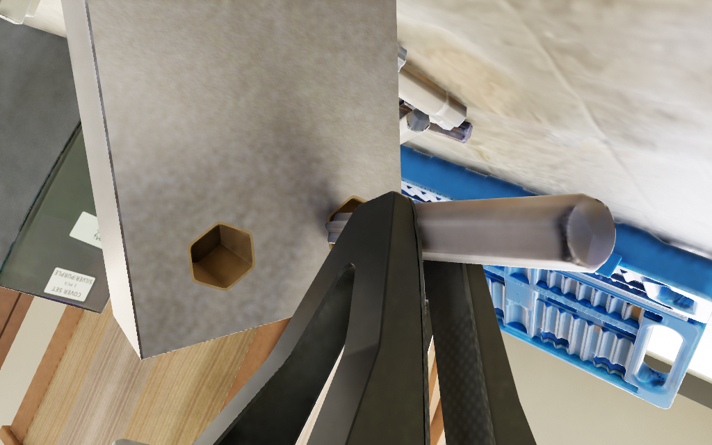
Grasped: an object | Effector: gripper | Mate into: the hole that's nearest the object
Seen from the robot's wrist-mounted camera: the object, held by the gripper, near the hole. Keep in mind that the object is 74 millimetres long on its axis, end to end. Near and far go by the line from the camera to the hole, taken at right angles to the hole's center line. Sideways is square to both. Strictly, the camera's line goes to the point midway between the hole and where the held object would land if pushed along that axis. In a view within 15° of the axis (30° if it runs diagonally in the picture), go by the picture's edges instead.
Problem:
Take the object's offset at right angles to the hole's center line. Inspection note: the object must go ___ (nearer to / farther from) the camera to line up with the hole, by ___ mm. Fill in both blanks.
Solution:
Farther from, 4.3 mm
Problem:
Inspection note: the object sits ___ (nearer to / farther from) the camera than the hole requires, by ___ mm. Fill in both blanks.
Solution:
Nearer to, 4.3 mm
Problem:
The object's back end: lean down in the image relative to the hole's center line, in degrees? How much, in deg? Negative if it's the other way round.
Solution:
-11
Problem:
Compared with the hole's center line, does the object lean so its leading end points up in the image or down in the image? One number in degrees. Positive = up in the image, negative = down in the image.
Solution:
-11
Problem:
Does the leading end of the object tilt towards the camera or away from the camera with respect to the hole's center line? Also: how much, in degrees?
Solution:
8° away
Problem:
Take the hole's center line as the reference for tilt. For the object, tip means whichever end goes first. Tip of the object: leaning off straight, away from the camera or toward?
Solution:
Away
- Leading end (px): (339, 230)
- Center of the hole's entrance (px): (354, 227)
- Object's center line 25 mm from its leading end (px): (396, 231)
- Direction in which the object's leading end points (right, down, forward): [-0.48, 0.01, 0.88]
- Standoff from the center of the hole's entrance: 1.0 mm
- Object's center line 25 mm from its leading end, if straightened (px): (400, 259)
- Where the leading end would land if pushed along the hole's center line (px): (336, 229)
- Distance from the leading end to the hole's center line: 4.9 mm
